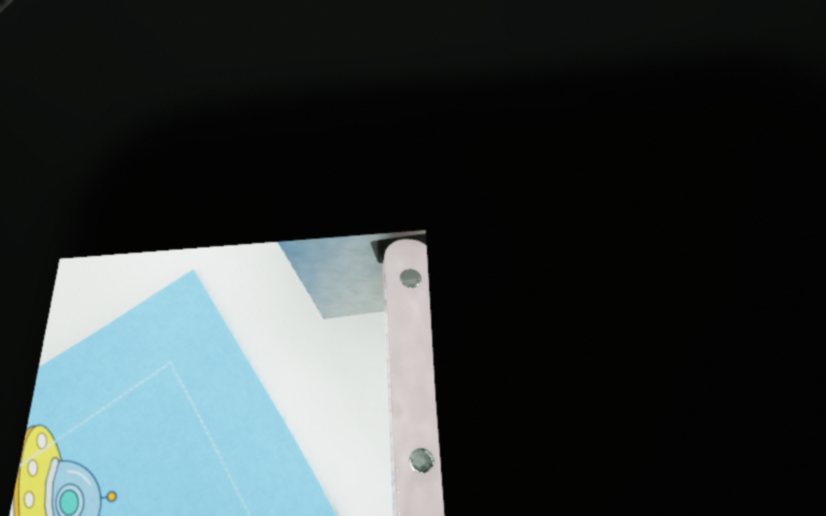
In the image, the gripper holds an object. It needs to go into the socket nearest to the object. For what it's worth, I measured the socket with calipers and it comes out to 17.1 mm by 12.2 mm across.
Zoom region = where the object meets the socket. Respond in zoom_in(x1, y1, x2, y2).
zoom_in(300, 210, 510, 420)
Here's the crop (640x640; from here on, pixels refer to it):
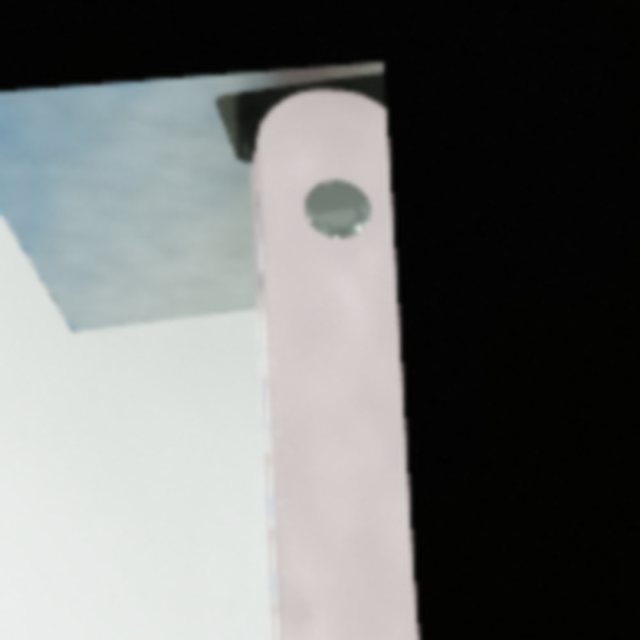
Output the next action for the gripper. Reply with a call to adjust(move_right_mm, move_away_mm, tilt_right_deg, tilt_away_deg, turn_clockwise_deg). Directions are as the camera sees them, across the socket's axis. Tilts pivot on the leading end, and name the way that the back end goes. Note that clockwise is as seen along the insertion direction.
adjust(-0.2, 2.0, 1, 0, -16)
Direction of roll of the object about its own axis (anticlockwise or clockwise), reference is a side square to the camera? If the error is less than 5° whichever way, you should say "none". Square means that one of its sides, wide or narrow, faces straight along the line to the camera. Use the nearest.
clockwise
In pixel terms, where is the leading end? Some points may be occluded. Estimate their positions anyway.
[324, 108]
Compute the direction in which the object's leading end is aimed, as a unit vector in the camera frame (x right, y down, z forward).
[-0.06, -0.86, 0.51]
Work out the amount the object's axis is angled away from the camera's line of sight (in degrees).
59
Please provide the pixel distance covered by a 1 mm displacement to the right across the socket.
11.5
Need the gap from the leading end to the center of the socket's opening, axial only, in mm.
0
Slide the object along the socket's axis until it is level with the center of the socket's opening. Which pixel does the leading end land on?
[324, 105]
